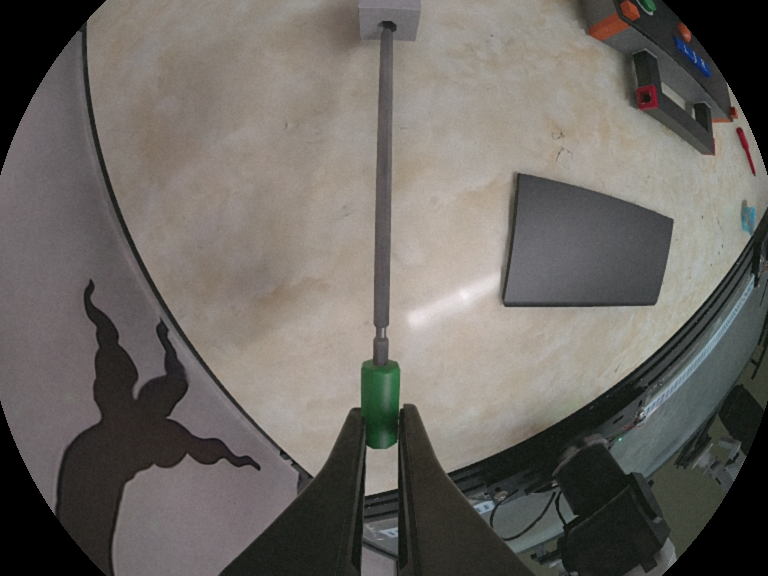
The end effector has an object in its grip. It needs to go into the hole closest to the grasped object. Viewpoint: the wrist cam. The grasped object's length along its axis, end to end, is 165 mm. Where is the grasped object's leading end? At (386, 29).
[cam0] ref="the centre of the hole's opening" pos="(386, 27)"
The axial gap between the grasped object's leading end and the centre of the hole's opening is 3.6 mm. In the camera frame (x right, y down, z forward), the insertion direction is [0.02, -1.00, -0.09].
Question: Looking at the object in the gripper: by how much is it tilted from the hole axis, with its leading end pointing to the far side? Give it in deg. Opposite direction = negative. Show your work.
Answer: Leading end at (386, 29)
50 mm back along its center line: (385, 120)
If it were straight, that would be at (384, 121)
The difference has a component of 0.7 px to the near side
At about 1.34 px/mm, that's 0.7 / 1.34 = 0.5 mm
Its back end leans asin(0.5 / 50) = 1° that way, so its leading end points to the far side
Final answer: +1
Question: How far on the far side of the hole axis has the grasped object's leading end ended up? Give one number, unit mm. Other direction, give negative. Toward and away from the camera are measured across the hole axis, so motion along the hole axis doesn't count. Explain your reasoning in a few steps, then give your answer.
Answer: Leading end at (386, 29), hole at (386, 27)
Gap along the axis ≈ 3.6 mm
Pushed straight in, it lands at (387, 24)
Its miss has a component of 2.8 px to the near side
Scale that way ≈ 1.53 px/mm
Offset = 2.8 / 1.53 = 1.8 mm
Final answer: -1.8
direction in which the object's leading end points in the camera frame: [0.02, -1.00, -0.08]
